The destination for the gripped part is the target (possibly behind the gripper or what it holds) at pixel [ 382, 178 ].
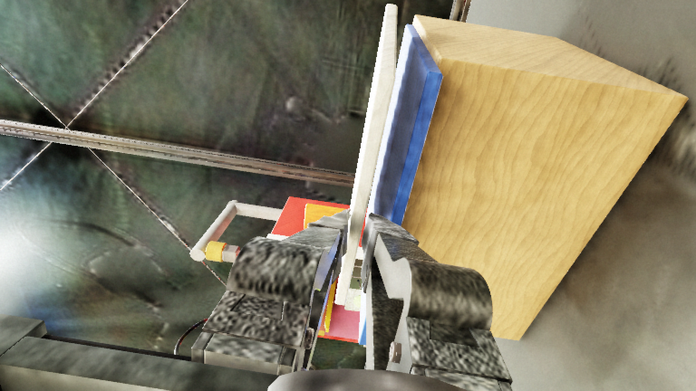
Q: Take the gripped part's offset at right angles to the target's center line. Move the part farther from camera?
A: Yes
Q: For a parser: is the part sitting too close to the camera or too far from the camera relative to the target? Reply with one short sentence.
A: It is too close to the camera.
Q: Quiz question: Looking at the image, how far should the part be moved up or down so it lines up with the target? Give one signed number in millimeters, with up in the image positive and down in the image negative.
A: -9.0 mm
